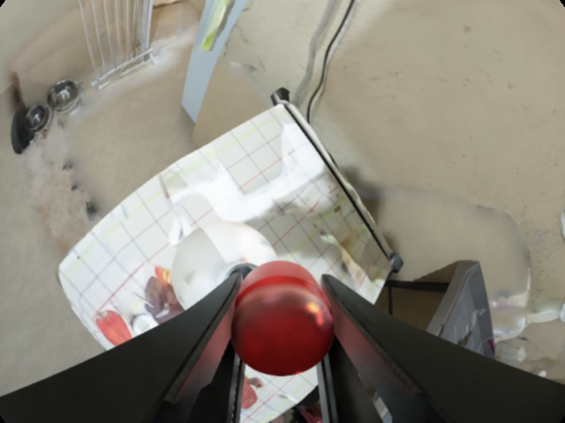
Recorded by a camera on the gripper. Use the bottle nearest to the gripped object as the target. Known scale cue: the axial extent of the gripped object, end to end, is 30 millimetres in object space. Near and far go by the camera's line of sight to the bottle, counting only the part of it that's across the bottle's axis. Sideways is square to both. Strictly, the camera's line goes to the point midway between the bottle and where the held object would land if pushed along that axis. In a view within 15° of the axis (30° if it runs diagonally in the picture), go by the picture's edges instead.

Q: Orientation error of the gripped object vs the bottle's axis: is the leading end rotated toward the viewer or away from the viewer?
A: away

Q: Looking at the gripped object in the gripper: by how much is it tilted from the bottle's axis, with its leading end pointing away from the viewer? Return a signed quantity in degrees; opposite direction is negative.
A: +16

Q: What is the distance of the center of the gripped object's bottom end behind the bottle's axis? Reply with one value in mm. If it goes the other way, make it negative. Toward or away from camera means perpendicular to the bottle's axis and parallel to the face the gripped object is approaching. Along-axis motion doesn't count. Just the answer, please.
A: +2.5

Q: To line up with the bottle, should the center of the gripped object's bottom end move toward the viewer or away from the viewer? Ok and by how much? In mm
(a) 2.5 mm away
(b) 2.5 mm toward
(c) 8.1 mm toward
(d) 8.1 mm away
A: b
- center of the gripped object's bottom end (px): (279, 298)
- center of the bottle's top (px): (246, 286)
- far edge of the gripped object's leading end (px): (312, 316)
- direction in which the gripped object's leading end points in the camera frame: [-0.04, 0.01, 1.00]
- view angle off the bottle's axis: 19°
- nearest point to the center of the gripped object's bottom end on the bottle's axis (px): (271, 299)
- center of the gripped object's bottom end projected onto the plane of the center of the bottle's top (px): (252, 285)
